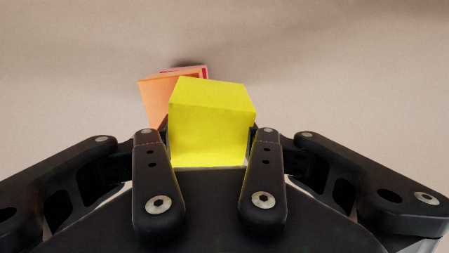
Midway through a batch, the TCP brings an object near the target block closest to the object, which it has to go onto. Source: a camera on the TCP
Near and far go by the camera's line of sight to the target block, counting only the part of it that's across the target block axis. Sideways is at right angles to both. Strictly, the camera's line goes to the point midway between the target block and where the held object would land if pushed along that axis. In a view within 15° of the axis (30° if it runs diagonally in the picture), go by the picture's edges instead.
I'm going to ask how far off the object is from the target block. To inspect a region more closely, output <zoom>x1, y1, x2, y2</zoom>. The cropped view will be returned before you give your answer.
<zoom>140, 10, 340, 210</zoom>
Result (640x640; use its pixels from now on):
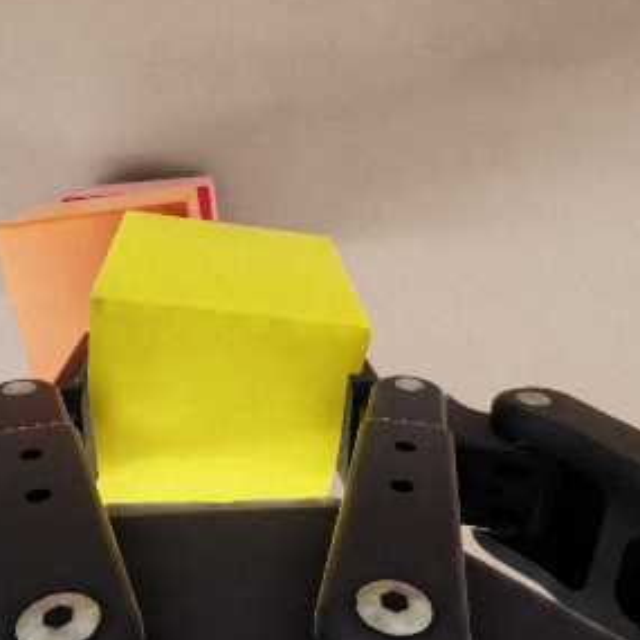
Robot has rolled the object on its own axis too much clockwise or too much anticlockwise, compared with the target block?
clockwise
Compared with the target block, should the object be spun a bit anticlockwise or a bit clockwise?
anticlockwise
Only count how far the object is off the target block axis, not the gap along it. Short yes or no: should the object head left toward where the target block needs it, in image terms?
Yes
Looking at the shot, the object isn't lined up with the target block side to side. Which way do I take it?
Left
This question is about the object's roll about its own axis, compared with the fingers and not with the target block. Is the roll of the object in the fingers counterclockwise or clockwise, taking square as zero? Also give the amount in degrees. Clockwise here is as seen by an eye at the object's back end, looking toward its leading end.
Clockwise, 7°
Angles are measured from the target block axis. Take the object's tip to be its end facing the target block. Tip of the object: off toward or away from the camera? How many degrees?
Toward, 9°
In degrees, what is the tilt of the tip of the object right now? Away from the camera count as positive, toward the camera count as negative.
-9°
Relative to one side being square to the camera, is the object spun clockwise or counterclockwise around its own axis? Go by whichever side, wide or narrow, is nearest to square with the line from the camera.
Clockwise
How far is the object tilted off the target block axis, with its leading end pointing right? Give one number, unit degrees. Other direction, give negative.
-4
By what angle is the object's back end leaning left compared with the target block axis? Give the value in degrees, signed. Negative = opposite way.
-4
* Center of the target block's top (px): (109, 309)
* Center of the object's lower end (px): (218, 315)
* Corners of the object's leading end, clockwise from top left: (125, 208), (330, 235), (294, 402), (118, 386)
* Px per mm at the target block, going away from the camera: 3.6
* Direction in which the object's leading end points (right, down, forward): [-0.07, -0.52, 0.85]
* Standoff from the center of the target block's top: 6 mm
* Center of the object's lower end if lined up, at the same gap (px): (105, 315)
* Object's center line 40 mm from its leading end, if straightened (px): (216, 372)
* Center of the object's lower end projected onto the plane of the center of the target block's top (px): (218, 308)
